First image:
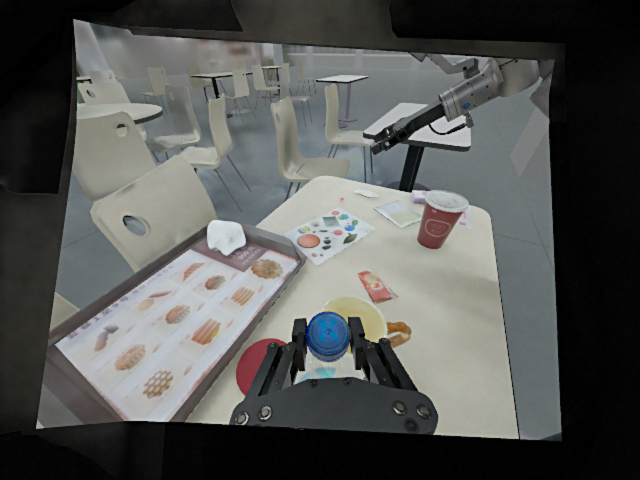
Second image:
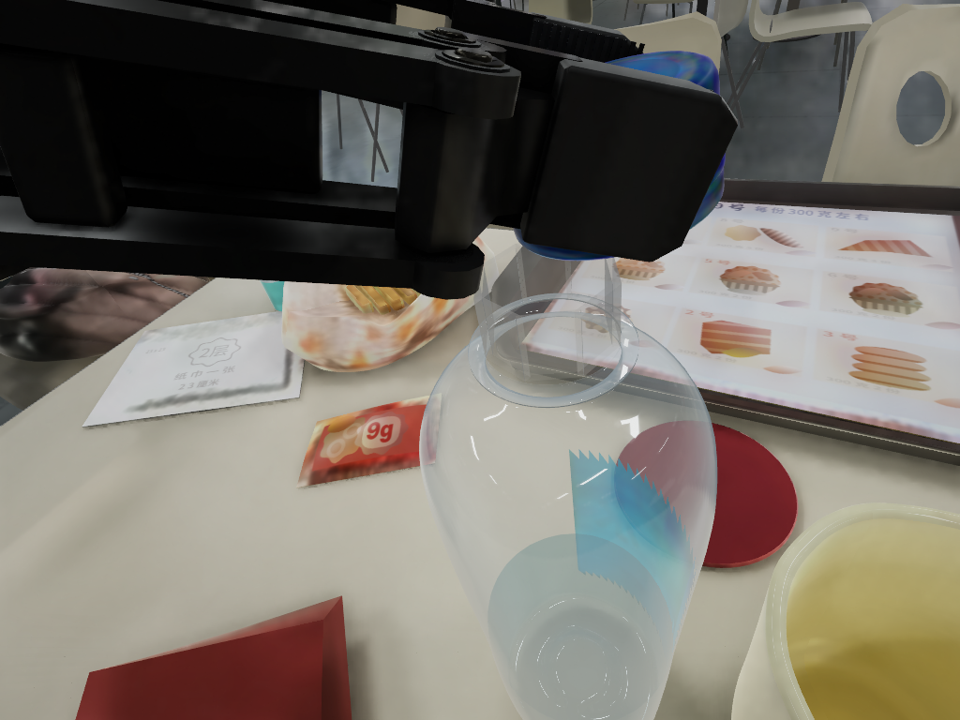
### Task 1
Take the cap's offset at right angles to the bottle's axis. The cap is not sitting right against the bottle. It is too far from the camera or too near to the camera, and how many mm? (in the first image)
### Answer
Too far from the camera, by 11.4 mm.
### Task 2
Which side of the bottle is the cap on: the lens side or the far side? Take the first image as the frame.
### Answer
the far side
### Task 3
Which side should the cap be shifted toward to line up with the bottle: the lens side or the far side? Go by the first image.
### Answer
the lens side
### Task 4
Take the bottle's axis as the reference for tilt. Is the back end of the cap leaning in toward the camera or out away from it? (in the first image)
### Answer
toward
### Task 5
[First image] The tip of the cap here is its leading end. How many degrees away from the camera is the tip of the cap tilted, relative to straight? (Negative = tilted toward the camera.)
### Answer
9°
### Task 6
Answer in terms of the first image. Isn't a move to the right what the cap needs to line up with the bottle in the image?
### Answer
Yes
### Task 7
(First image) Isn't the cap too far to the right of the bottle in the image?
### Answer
No
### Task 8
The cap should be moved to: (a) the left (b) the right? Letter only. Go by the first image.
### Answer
b
